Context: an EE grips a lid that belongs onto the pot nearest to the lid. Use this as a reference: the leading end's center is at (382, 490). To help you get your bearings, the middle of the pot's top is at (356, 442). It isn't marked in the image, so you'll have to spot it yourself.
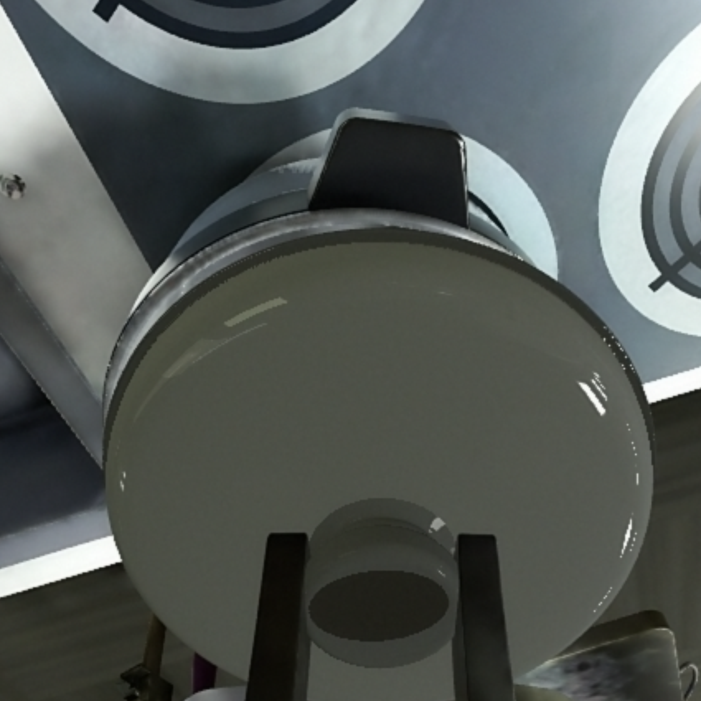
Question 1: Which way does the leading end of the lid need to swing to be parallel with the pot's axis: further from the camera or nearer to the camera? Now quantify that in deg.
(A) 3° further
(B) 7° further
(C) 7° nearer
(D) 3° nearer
C

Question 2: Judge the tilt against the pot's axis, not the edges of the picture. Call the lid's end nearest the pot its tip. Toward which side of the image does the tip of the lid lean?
Right

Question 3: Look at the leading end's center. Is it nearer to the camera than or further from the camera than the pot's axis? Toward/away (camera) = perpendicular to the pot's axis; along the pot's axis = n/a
Nearer

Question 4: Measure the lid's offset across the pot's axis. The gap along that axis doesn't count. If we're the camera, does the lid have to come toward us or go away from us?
away from us
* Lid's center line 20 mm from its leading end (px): (382, 553)
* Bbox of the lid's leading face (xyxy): [108, 226, 650, 674]
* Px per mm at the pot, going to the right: 3.9
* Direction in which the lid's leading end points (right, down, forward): [-0.02, -0.44, 0.90]
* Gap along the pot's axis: 23.5 mm
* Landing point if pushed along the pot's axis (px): (373, 425)
